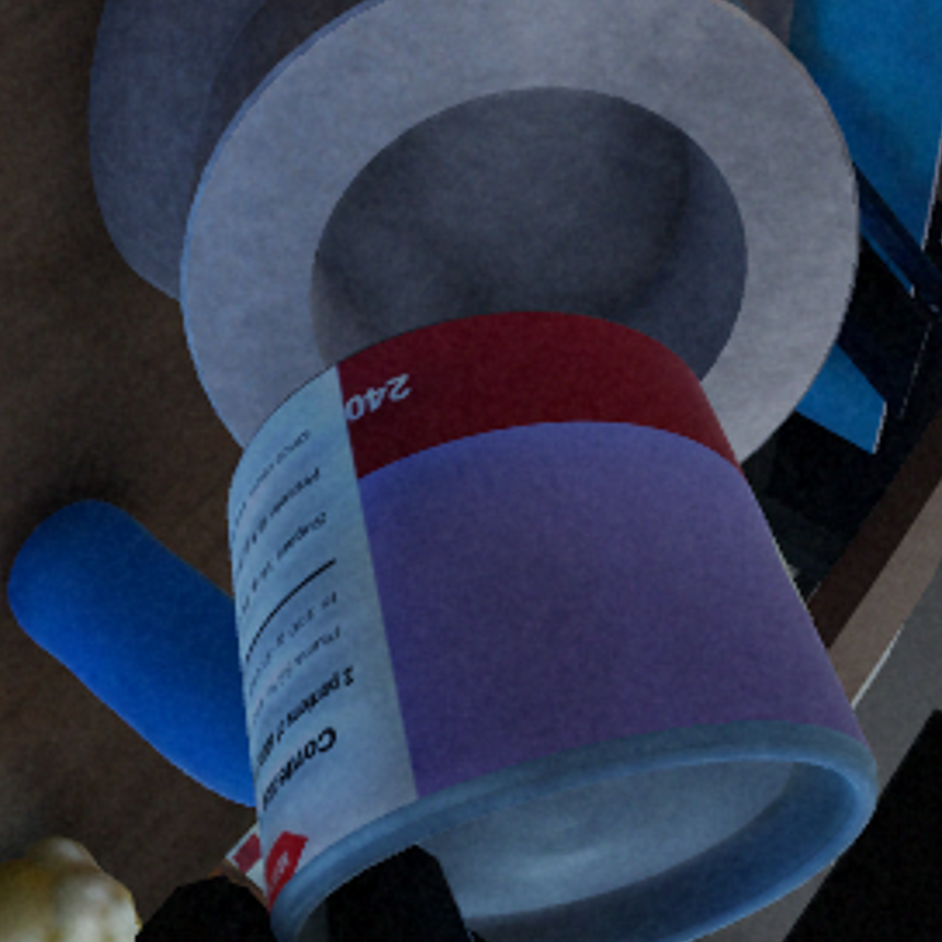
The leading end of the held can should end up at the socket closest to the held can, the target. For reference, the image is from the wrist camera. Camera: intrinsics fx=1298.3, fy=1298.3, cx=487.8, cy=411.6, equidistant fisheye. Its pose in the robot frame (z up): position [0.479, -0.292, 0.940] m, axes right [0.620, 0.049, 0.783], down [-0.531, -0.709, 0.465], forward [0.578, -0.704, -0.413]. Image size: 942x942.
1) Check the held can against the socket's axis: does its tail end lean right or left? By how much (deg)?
2 degrees right
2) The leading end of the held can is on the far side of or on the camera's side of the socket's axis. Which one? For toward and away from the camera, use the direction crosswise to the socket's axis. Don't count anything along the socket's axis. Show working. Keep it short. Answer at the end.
Leading end at [474, 487], socket at [533, 295]
Gap along the axis ≈ 35.0 mm
Pushed straight in, it lands at [444, 339]
Its miss has a component of 19.9 px away from the camera
Scale that way ≈ 5.65 px/mm
Offset = 19.9 / 5.65 = 3.5 mm
Answer: Far side
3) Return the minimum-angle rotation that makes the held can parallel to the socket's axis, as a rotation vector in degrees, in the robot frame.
[-10, -5, -8]
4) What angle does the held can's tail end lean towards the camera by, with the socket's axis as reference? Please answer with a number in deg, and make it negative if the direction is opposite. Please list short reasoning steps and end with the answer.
If it were straight, the held can would be seen about 40° from end-on
It's seen about 54° from end-on
Its tail end leans 54 - 40 = 14° away from the camera, so its leading end points towards the camera
Answer: -14
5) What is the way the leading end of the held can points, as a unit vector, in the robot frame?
[0.63, 0.07, -0.78]
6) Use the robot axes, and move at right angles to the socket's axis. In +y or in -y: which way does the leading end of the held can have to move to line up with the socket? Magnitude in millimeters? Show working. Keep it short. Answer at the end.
Move right ≈ 14.5 mm, along [0.72, 0.24, 0.65]
Move away from the camera ≈ -3.5 mm, along [0.07, -0.96, 0.28]
y: 14.5 × 0.24 + -3.5 × -0.96 = 6.8 mm
Answer: 6.8 mm +y
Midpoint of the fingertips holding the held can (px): [320, 901]
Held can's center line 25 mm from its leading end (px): [520, 652]
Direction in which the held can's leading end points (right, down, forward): [-0.22, -0.74, 0.64]
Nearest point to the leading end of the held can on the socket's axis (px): [579, 437]
